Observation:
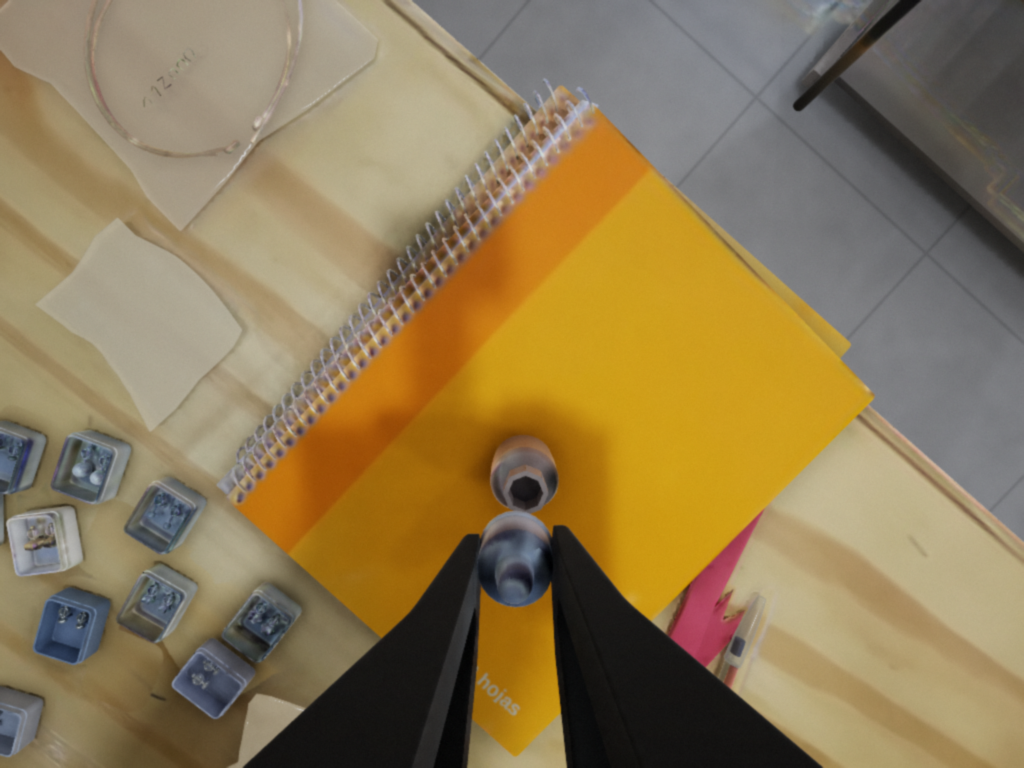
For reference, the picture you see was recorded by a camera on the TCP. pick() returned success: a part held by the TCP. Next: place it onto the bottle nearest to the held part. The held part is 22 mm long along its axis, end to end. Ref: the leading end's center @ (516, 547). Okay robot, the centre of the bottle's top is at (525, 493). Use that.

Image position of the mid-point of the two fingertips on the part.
(515, 552)
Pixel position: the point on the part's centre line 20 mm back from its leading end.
(515, 585)
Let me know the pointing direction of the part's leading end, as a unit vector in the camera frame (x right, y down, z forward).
[0.02, -0.01, 1.00]
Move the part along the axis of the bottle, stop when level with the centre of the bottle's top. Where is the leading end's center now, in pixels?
(517, 508)
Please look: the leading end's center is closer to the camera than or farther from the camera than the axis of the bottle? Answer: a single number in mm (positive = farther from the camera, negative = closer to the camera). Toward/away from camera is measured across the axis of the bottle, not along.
4.3
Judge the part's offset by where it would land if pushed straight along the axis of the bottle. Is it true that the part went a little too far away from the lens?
Yes
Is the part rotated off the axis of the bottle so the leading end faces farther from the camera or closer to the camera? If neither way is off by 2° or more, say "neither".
Farther
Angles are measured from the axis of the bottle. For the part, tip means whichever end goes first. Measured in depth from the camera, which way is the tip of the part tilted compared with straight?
Away from the camera
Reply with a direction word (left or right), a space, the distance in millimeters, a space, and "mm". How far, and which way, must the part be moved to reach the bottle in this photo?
right 2.5 mm
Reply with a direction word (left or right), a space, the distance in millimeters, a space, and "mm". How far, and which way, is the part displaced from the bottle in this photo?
left 2.5 mm
